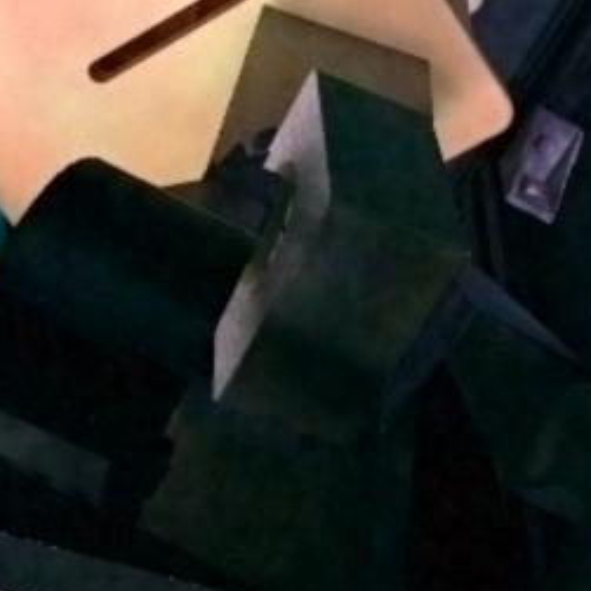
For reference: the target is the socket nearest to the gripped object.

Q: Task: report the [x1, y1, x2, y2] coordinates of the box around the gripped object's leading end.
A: [212, 240, 346, 453]
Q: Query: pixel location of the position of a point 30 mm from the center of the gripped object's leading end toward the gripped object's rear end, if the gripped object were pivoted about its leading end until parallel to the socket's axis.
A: [338, 175]
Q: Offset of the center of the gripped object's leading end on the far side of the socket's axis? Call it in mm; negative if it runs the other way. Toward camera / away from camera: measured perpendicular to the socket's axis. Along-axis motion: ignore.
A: -2.2
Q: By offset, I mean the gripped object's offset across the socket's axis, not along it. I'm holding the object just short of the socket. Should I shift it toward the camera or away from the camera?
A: I should shift it away from the camera.
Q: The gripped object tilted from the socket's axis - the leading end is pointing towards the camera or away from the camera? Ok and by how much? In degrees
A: away, 1°
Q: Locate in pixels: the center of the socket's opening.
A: [267, 357]
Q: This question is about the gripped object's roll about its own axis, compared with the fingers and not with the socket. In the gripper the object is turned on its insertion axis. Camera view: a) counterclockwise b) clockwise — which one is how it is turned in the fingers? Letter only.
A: a
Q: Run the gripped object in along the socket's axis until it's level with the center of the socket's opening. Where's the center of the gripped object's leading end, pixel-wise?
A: [266, 366]
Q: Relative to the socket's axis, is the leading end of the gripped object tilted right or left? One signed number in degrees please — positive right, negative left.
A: -8
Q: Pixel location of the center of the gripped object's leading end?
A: [276, 338]
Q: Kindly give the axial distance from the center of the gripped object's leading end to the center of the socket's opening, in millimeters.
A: 5.5 mm
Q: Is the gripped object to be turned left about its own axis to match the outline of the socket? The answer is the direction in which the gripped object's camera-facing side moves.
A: yes
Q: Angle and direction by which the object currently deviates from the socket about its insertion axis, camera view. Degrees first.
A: 9° counterclockwise
